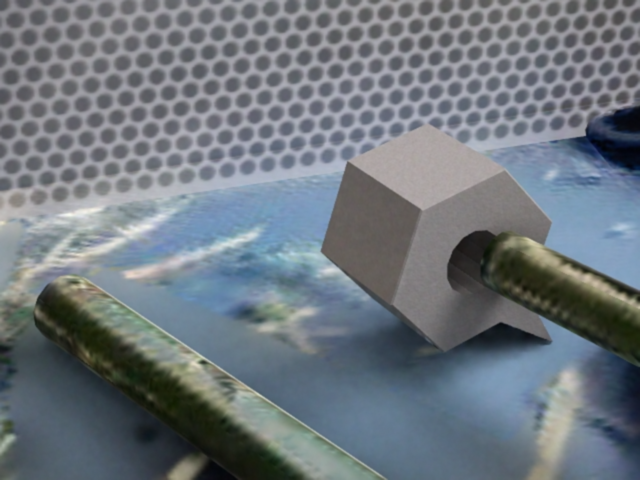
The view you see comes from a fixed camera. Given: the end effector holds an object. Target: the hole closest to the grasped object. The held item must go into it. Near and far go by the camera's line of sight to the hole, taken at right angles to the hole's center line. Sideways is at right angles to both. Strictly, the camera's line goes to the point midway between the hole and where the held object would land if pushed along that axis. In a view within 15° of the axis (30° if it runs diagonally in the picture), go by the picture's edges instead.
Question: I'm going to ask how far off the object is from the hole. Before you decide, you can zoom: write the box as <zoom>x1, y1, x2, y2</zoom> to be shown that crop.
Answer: <zoom>300, 120, 640, 460</zoom>
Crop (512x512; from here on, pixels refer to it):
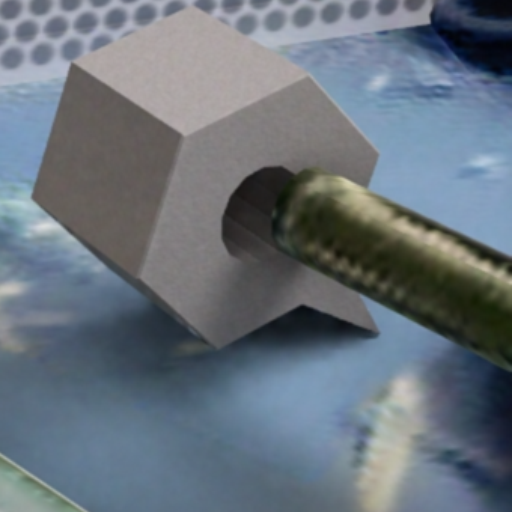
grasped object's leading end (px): [303, 211]
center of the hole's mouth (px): [262, 214]
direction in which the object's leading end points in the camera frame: [-0.60, -0.33, 0.72]
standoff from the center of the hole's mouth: 3 mm
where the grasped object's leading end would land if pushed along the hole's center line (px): [298, 208]

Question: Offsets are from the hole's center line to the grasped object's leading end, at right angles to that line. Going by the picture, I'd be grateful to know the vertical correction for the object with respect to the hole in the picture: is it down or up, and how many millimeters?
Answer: Down, 7 mm

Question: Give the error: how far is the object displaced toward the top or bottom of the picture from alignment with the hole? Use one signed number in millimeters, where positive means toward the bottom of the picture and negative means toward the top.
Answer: -7 mm

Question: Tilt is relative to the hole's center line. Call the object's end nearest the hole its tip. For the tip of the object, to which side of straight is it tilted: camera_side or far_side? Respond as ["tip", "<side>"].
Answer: ["tip", "camera_side"]

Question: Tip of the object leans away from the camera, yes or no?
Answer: No

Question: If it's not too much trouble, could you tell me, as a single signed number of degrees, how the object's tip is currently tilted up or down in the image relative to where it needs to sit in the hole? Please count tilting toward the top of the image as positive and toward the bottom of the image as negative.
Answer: -5°

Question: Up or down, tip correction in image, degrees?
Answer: Up 5°

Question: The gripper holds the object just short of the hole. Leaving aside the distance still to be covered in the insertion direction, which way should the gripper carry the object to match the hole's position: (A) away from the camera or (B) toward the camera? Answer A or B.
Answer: B
